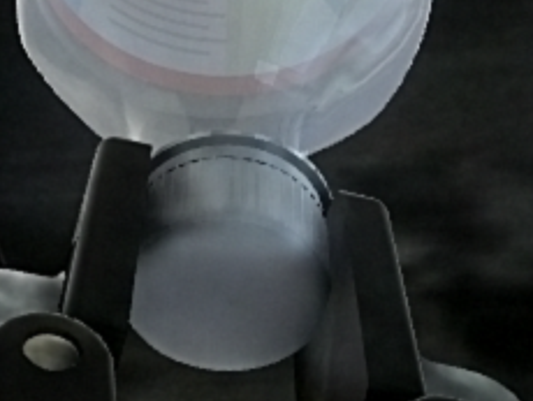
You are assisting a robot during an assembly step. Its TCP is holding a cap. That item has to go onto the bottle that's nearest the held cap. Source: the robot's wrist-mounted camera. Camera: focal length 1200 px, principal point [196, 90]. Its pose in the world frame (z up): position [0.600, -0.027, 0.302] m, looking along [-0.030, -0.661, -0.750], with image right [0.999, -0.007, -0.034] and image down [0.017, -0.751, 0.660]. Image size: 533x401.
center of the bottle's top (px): [218, 147]
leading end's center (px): [228, 212]
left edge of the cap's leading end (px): [123, 208]
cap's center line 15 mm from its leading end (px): [224, 292]
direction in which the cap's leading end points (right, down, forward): [0.05, -0.56, 0.83]
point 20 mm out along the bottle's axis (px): [214, 258]
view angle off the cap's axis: 40 deg

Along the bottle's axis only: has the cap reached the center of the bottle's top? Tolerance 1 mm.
no
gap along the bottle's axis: 12.1 mm
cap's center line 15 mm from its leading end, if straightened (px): [226, 303]
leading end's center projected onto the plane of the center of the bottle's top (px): [229, 148]

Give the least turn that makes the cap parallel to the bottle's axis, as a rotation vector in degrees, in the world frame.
[7, 1, 0]

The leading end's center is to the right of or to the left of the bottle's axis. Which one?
right

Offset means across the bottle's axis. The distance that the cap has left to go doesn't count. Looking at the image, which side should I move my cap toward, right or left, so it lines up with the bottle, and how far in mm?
Left, 1.6 mm

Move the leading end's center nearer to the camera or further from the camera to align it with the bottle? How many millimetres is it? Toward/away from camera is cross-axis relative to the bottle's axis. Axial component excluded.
nearer, 0.1 mm

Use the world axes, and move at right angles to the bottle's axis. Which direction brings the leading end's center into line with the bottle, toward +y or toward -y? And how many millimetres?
+y, 0.1 mm

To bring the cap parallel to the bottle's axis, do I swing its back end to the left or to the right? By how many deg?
right, 1 deg

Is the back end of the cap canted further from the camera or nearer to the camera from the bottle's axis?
nearer

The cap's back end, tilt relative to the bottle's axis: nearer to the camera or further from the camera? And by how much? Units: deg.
nearer, 7 deg

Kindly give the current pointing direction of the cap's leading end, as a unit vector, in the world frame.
[0.02, -0.13, -0.99]
